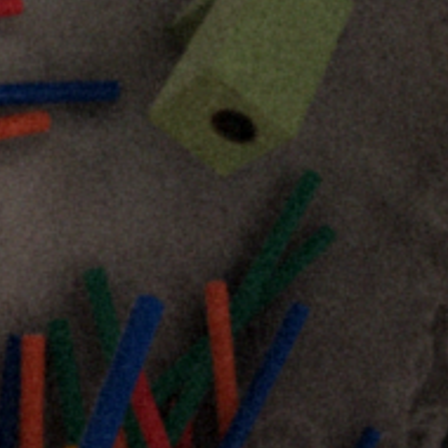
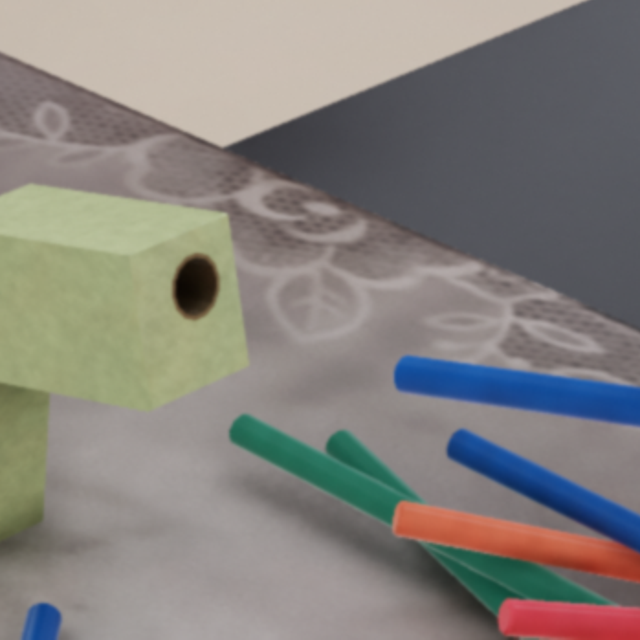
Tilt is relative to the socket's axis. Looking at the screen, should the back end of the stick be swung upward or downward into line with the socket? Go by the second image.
downward

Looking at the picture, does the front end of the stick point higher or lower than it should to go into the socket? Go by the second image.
lower

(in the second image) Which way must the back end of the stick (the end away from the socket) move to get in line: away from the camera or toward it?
Toward it

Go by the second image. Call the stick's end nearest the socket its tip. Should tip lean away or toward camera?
away

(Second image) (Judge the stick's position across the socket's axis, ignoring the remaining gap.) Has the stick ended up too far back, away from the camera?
Yes

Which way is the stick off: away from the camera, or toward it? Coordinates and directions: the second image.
away

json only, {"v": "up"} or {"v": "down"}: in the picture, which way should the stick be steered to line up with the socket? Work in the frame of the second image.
{"v": "up"}
